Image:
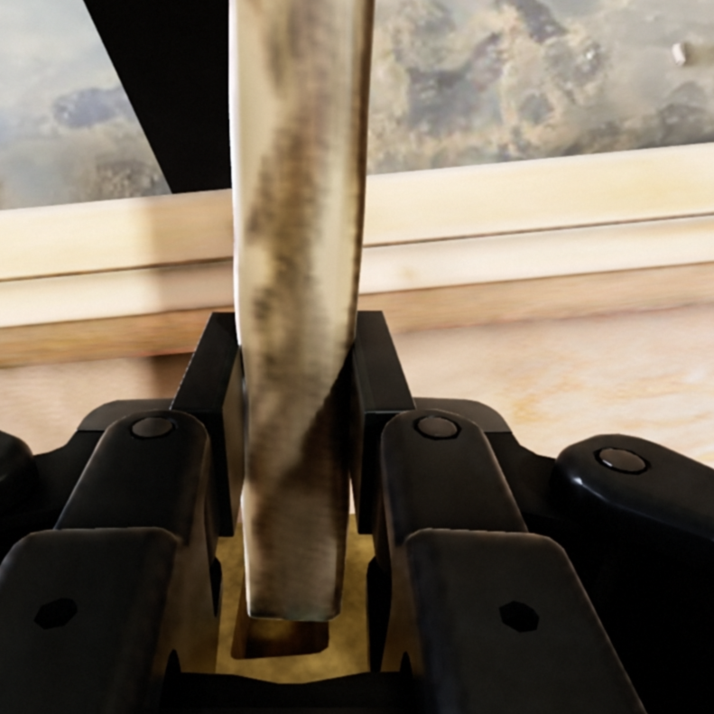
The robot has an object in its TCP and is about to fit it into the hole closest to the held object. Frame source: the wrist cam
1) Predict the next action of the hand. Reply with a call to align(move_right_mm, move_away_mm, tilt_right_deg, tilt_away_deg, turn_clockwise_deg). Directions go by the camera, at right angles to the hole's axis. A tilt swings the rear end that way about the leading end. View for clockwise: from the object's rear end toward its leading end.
align(-4.7, 4.3, -7, -1, -3)

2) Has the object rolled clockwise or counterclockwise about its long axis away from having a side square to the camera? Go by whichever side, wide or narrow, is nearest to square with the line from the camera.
clockwise

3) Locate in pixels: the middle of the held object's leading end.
[300, 568]

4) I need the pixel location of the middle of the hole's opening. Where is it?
[283, 596]

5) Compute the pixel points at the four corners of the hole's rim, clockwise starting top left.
[247, 553], [325, 547], [330, 653], [228, 660]

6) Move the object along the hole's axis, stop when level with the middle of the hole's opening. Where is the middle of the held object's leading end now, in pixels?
[304, 605]

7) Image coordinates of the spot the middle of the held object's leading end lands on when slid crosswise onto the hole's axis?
[278, 559]
